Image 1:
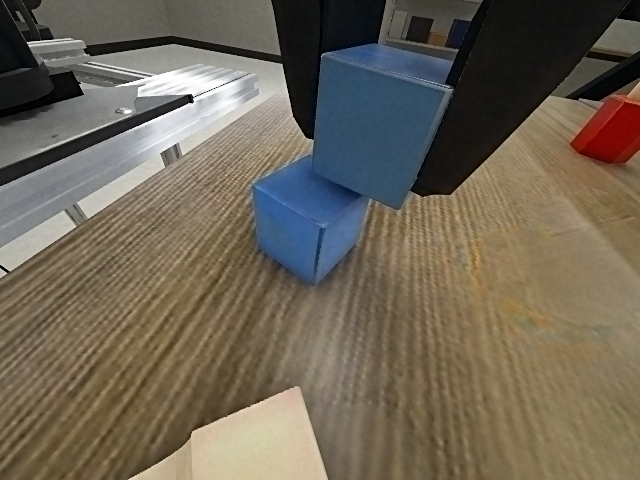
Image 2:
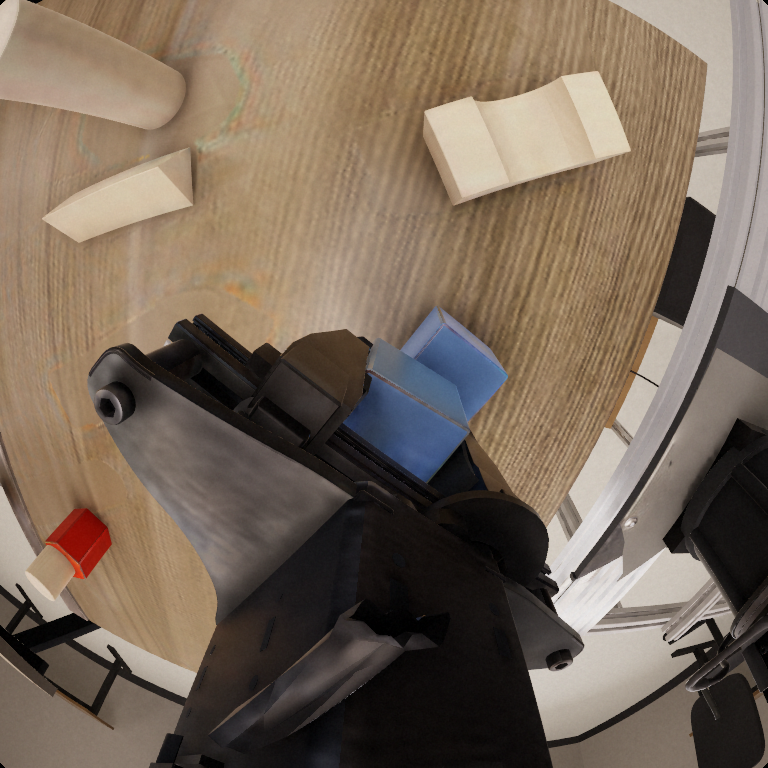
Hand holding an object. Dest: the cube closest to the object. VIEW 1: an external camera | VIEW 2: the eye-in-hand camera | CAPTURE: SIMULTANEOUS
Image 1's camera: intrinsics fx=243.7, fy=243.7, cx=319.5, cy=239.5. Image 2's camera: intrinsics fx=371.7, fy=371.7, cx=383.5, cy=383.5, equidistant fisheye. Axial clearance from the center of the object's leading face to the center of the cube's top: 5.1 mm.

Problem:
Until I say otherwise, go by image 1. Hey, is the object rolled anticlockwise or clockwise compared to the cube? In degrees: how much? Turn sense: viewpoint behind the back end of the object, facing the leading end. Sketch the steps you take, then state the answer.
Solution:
Across its leading end, its midline runs from (333, 155) to (416, 189)
Matched to the cube, that would run from (335, 153) to (415, 190)
So it's rolled about 5° anticlockwise
Answer: anticlockwise, 5 degrees
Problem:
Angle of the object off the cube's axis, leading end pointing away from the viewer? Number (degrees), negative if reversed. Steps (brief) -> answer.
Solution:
Leading end at (372, 171)
20 mm back along its center line: (392, 104)
If it were straight, that would be at (392, 103)
The difference has a component of 0.7 px toward the viewer
At about 1.1 px/mm, that's 0.7 / 1.1 = 0.6 mm
Its back end leans asin(0.6 / 20) = 2° that way, so its leading end points away from the viewer
Answer: 2
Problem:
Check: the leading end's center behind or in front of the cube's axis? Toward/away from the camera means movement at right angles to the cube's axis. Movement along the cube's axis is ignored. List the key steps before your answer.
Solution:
Image 1: leading end at (372, 171), cube at (314, 183)
Image 2: leading end at (391, 398), cube at (448, 385)
Let g be the gap along the axis, d the offset away from image 1's camera, and s the offset to the right in image 1
s ≈ 17.6 mm
In image 1 it looks 6.0 mm out along the axis: 0.85 g + 0.52 d - 0.07 s = 6.0
In image 2 it looks -0.6 mm out along the axis: 0.41 g + 0.82 d - 0.41 s = -0.6
Solving: g = 5.1 mm, d = 5.5 mm
Answer: behind
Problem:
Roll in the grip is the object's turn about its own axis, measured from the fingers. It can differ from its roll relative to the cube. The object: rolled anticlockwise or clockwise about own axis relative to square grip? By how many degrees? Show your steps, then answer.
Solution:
Across its leading end, its midline runs from (333, 155) to (416, 189)
Square in the fingers, that would run from (336, 153) to (414, 191)
So it's rolled about 7° anticlockwise
Answer: anticlockwise, 7 degrees
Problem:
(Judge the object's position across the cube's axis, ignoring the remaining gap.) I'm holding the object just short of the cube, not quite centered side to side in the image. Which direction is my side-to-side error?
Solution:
Rightward.
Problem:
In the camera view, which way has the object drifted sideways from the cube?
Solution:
To the right
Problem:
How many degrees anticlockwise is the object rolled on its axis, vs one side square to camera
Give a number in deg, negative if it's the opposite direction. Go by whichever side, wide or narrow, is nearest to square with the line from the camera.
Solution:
-15
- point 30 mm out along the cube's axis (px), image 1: (326, 74)
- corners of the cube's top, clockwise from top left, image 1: (246, 183), (308, 152), (376, 183), (324, 227)
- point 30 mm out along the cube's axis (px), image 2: (460, 433)
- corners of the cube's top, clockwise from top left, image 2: (443, 321), (512, 377), (451, 441), (383, 394)
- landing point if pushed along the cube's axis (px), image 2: (392, 391)
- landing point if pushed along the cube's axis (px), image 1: (368, 184)
